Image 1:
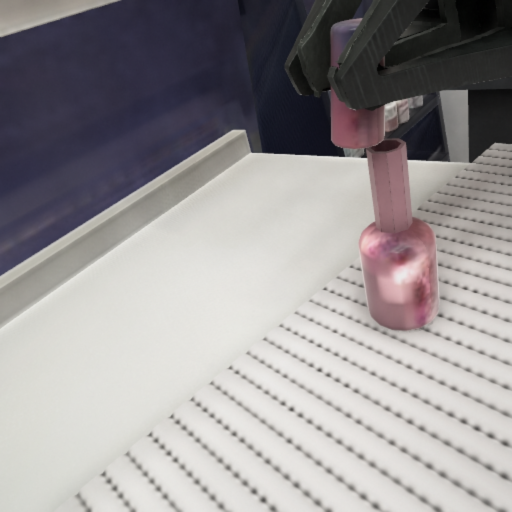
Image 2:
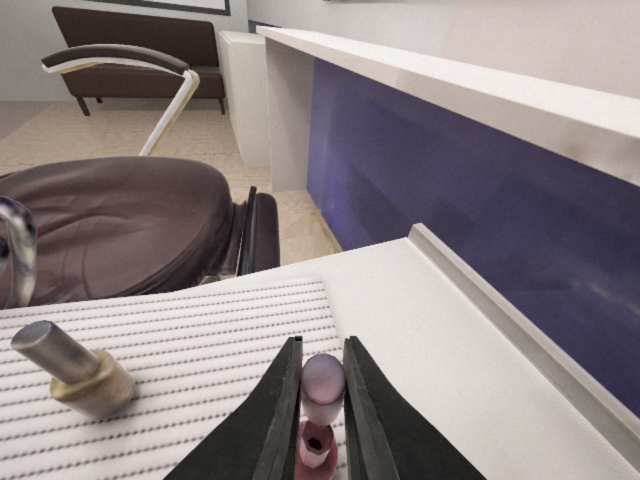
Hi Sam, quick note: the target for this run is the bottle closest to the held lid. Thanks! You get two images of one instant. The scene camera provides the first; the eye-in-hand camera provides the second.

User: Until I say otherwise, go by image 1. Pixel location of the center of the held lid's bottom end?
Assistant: [357, 140]
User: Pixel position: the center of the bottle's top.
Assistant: [385, 145]
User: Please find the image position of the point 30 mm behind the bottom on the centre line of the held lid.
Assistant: [357, 36]
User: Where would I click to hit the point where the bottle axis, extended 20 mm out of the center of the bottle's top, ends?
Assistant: [379, 83]
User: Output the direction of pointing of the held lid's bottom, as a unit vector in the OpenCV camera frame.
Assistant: [0.12, 0.83, 0.54]
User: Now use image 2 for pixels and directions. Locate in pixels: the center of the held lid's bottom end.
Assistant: [321, 401]
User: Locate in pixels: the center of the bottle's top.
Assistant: [318, 434]
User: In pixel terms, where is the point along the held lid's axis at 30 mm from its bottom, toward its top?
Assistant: [323, 380]
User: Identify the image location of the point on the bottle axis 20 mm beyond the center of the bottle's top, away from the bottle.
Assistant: [322, 420]
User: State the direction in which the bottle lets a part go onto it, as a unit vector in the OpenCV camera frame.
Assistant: [-0.09, 0.75, 0.65]
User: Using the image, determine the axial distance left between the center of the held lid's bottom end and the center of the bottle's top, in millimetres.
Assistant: 5 mm
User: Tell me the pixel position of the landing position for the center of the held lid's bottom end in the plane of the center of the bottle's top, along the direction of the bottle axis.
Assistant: [320, 405]
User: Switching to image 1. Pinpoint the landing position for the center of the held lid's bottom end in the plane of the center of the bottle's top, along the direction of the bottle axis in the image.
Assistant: [360, 156]
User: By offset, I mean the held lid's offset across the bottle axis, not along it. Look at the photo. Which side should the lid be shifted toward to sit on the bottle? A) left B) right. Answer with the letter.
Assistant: B
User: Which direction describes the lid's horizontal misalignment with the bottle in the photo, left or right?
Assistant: Left
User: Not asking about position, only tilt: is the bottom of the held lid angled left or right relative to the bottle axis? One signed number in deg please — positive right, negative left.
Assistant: -7
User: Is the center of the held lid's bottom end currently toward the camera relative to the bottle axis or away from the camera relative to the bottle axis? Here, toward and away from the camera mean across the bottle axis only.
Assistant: toward
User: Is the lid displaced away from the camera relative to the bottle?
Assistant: No
